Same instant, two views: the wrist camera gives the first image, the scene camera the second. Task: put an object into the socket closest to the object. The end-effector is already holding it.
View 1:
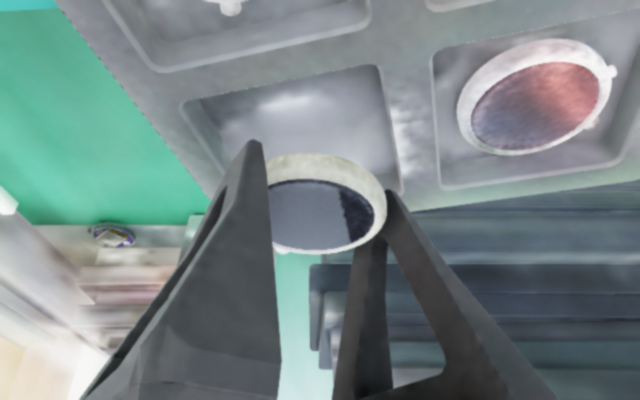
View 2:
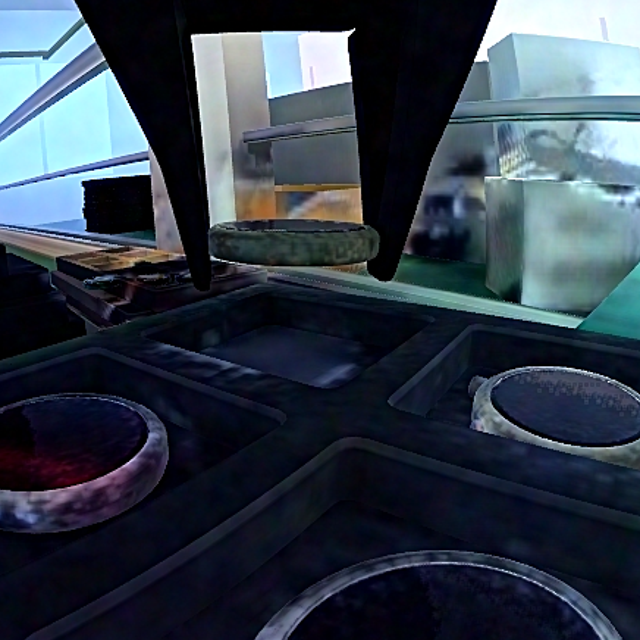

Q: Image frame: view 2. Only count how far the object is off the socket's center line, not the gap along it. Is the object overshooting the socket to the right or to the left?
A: right
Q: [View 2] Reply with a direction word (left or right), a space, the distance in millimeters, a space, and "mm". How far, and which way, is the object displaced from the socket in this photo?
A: right 0.8 mm
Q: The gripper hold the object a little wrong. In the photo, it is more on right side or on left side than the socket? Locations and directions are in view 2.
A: Right side
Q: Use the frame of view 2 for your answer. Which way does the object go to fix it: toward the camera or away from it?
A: Away from the camera, 5.3 mm.
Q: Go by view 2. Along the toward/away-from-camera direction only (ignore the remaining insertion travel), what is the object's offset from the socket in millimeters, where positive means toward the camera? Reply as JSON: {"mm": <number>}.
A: {"mm": 5.3}
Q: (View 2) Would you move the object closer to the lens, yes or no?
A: No
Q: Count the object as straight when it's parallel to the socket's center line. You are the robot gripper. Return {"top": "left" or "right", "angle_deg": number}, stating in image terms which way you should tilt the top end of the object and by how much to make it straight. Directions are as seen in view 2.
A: {"top": "left", "angle_deg": 2}
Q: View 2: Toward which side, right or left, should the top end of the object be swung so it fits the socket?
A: left
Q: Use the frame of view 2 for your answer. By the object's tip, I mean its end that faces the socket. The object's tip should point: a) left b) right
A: b
